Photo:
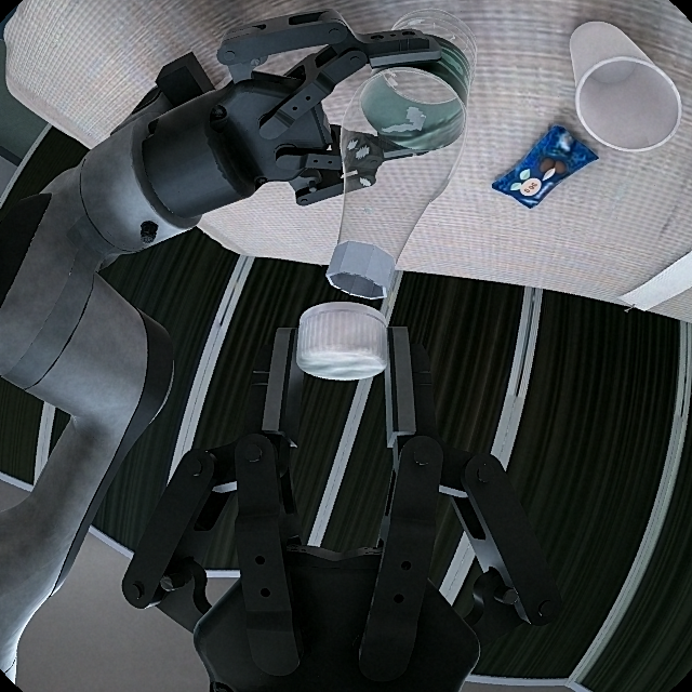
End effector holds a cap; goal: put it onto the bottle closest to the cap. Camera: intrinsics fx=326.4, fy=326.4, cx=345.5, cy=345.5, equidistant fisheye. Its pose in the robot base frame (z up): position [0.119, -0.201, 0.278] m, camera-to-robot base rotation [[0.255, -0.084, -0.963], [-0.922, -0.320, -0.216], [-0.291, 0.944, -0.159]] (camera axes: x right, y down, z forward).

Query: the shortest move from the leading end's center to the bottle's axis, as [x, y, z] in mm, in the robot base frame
[-7.5, -2.1, 0.0]
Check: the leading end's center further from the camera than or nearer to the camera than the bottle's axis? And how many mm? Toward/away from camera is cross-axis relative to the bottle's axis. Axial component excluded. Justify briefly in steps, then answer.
Leading end at [343, 323], bottle at [356, 286]
Gap along the axis ≈ 18.1 mm
Pushed straight on, it lands at [357, 279]
Its miss has a component of 6.9 px nearer to the camera
Scale that way ≈ 0.89 px/mm
Offset = 6.9 / 0.89 = 7.8 mm
So: 7.8 mm nearer
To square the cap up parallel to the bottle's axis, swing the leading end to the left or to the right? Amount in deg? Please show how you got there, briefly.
Leading end at [343, 323]
10 mm back along its center line: [342, 349]
If it were straight, that would be at [334, 349]
The difference has a component of 6.9 px to the right
At about 2.83 px/mm, that's 6.9 / 2.83 = 2.4 mm
Its back end leans asin(2.4 / 10) = 14° that way, so its leading end points to the left
So: 14° right
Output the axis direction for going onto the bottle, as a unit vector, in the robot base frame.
[0.00, 0.00, -1.00]
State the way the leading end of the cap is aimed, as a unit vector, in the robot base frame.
[-0.30, 0.19, -0.94]
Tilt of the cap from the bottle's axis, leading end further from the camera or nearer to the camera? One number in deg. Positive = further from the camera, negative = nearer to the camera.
15
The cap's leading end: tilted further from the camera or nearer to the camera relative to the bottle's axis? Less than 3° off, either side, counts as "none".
further
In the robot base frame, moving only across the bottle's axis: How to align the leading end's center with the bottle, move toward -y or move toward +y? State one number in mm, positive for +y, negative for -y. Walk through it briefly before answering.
Move to the right ≈ 0.6 mm, along [0.19, -0.98, 0.00]
Move further from the camera ≈ 7.8 mm, along [-0.98, -0.19, 0.00]
y: 0.6 × -0.98 + 7.8 × -0.19 = -2.1 mm
So: -2.1
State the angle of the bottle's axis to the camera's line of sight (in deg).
70
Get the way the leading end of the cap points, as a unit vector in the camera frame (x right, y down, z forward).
[0.02, -0.92, 0.39]
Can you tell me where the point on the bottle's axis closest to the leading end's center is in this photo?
[343, 328]
